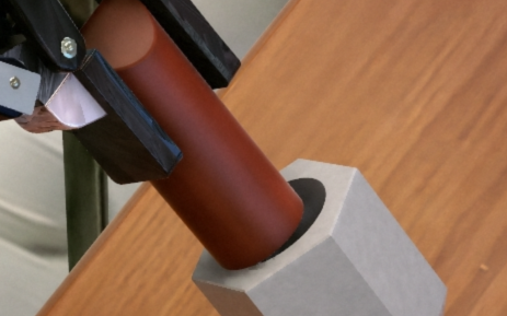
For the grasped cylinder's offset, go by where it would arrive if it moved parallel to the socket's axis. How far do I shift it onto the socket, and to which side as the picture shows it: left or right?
4.0 mm to the right
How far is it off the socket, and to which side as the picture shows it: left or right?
4.0 mm to the left
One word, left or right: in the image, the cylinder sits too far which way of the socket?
left
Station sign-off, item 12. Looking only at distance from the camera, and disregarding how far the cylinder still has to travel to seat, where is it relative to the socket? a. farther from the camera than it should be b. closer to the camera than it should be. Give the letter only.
b
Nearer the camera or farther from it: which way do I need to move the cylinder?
Farther from it.
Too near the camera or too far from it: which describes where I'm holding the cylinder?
Too near the camera.
